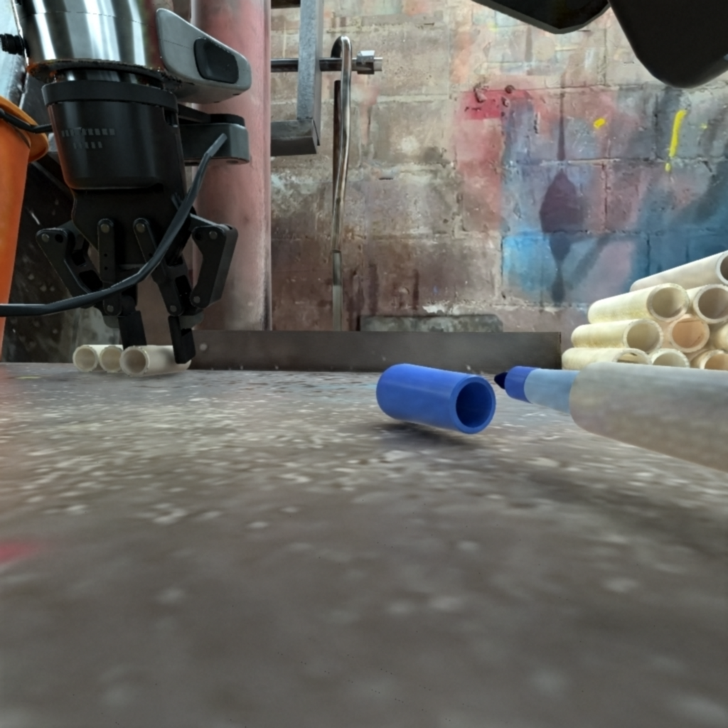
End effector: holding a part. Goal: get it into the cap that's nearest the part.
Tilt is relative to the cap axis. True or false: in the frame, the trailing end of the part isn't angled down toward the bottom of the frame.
False
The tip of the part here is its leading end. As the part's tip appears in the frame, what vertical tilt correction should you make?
Tip tilted down
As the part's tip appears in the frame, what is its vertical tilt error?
Tip tilted up
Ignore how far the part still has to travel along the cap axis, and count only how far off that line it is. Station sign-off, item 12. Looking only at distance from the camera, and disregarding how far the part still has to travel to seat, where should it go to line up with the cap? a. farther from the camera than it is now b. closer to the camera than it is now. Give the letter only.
b
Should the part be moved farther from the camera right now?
No
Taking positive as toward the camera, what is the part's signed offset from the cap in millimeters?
-3 mm
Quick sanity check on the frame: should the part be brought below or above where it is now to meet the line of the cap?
Below
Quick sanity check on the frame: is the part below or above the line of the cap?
Above
